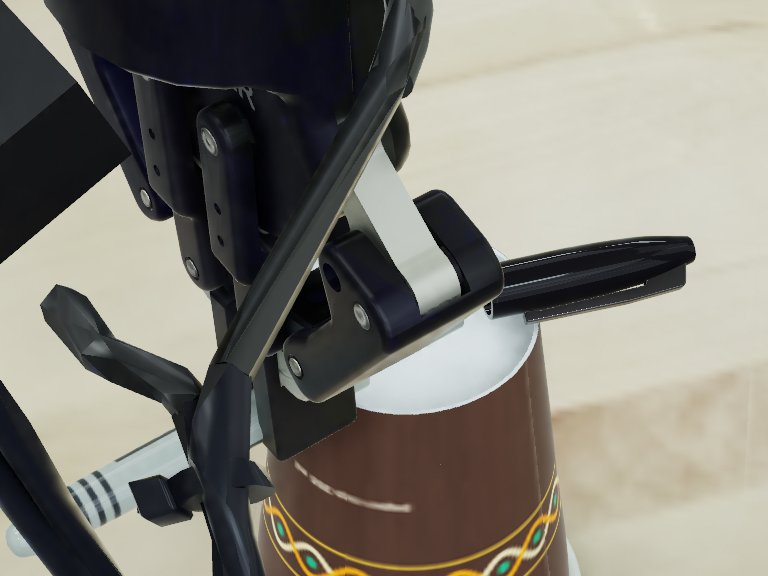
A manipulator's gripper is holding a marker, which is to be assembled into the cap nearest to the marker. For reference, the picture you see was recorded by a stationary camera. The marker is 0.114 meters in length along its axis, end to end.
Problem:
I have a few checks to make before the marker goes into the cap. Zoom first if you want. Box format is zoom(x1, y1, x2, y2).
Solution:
zoom(410, 250, 510, 350)
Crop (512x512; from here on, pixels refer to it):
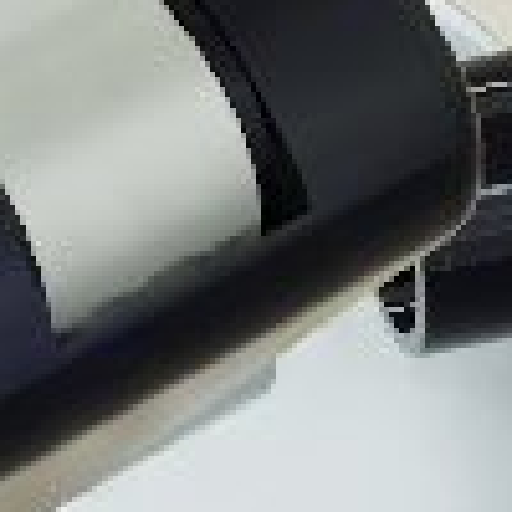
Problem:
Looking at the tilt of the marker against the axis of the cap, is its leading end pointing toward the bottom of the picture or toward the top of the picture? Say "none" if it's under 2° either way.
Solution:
Up
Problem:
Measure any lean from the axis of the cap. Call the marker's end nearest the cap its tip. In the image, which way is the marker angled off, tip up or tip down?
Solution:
Tip up
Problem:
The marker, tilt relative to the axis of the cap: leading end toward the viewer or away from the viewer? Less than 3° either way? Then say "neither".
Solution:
Away
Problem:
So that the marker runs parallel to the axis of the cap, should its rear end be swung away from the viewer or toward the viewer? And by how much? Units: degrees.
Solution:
11° away
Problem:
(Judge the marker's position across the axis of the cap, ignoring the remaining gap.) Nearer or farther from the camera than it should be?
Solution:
nearer
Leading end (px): (218, 307)
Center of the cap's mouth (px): (383, 222)
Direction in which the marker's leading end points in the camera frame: [0.83, -0.43, 0.35]
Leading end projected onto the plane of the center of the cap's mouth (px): (426, 262)
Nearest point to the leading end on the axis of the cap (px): (177, 267)
